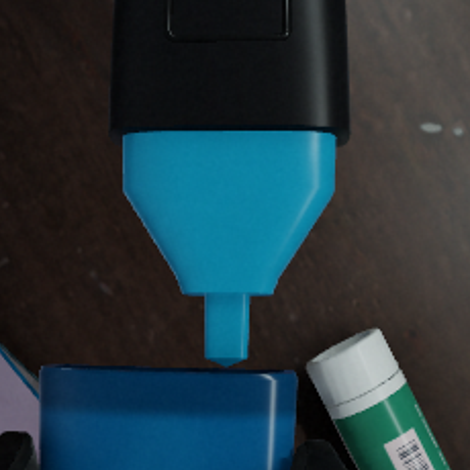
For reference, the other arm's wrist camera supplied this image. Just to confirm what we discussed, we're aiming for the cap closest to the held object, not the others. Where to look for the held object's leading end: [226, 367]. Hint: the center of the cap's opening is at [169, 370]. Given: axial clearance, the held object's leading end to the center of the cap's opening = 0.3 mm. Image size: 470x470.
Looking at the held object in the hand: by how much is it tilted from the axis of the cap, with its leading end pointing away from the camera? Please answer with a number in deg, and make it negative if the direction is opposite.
-1

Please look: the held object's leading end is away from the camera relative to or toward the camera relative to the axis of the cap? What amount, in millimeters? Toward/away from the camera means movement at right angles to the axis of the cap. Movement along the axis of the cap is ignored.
Hard to tell from this view: somewhere between 4.0 mm toward and 15.0 mm away. A closer look or another angle would help.
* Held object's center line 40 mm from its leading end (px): [230, 17]
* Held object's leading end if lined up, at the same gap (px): [169, 366]
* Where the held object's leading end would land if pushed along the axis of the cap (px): [226, 370]
